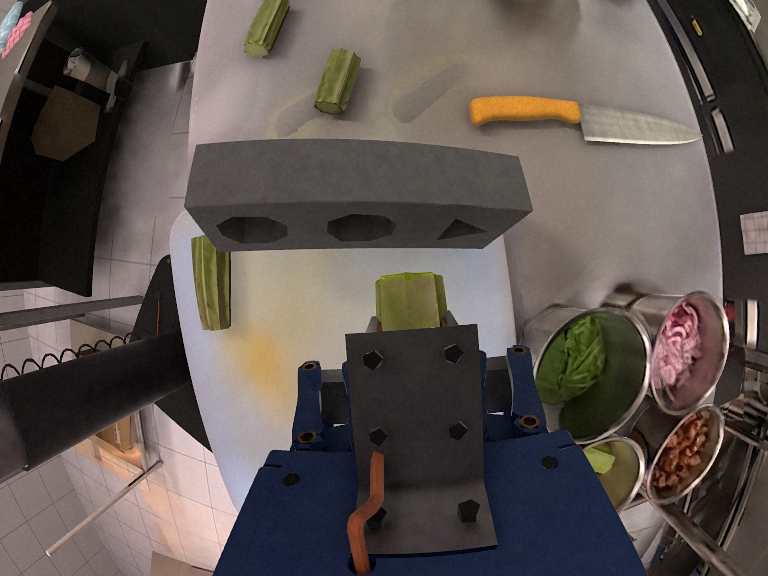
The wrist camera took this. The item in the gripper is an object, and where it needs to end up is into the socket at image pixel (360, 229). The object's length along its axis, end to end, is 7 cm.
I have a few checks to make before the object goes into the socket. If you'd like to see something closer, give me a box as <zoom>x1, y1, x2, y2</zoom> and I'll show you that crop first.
<zoom>240, 110, 510, 380</zoom>
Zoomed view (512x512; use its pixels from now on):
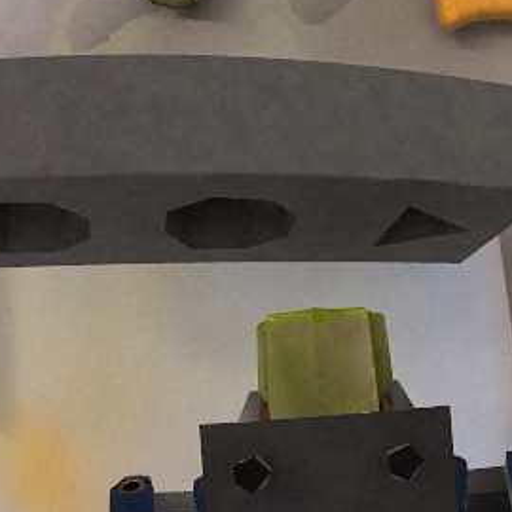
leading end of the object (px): (317, 317)
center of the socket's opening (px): (228, 225)
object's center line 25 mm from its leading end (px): (323, 401)
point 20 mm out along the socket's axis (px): (231, 283)
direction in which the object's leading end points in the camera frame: [-0.07, -0.99, 0.13]
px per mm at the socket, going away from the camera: 1.2
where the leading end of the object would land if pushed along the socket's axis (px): (306, 207)
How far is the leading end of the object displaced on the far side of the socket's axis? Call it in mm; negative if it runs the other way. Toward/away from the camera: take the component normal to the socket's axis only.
-10
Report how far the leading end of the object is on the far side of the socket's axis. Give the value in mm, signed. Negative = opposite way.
-10
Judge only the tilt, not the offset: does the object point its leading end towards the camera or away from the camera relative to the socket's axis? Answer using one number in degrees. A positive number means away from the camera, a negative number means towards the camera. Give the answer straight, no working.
-5
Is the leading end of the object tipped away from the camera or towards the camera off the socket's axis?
towards
